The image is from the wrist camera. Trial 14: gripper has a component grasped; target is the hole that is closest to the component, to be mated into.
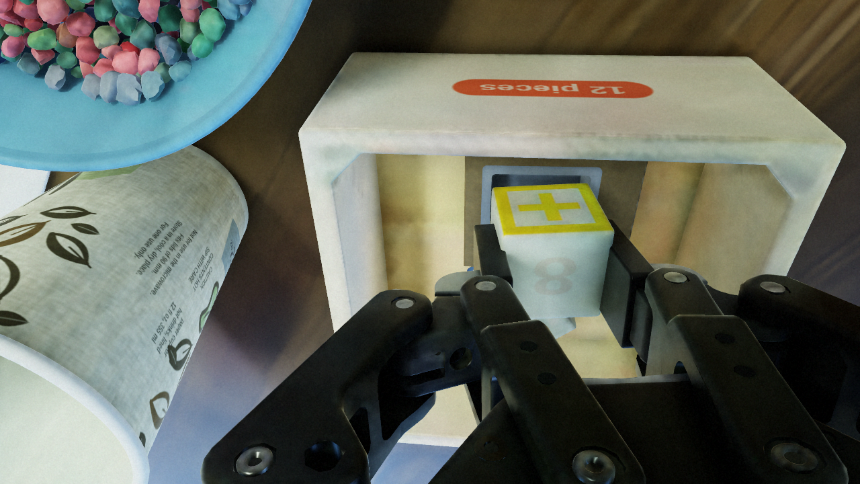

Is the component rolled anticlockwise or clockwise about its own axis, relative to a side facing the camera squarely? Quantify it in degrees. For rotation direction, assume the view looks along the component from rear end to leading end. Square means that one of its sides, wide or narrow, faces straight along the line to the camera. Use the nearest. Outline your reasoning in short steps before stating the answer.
Across its leading end, its midline runs from [490, 227] to [583, 223]
Square to the camera, that would run from [492, 239] to [582, 210]
So it's rolled about 19° clockwise
Answer: clockwise, 19 deg

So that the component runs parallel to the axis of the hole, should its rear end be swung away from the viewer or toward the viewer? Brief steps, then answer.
Leading end at [536, 225]
20 mm back along its center line: [548, 261]
If it were straight, that would be at [540, 265]
The difference has a component of 2.5 px toward the viewer
At about 2.71 px/mm, that's 2.5 / 2.71 = 0.9 mm
Its rear end leans asin(0.9 / 20) = 3° that way, so its leading end points away from the viewer
Answer: away

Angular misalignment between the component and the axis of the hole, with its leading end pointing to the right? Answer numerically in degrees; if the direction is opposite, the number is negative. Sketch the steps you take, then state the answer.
Leading end at [536, 225]
20 mm back along its center line: [548, 261]
If it were straight, that would be at [540, 265]
The difference has a component of 9.0 px to the right
At about 3.55 px/mm, that's 9.0 / 3.55 = 2.5 mm
Its rear end leans asin(2.5 / 20) = 7° that way, so its leading end points to the left
Answer: -7
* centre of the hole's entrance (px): [537, 216]
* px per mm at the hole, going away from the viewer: 2.6
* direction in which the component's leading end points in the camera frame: [-0.01, -0.54, 0.84]
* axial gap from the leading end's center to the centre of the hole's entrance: 5.3 mm
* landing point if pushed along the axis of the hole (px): [535, 216]
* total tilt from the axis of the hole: 8 deg
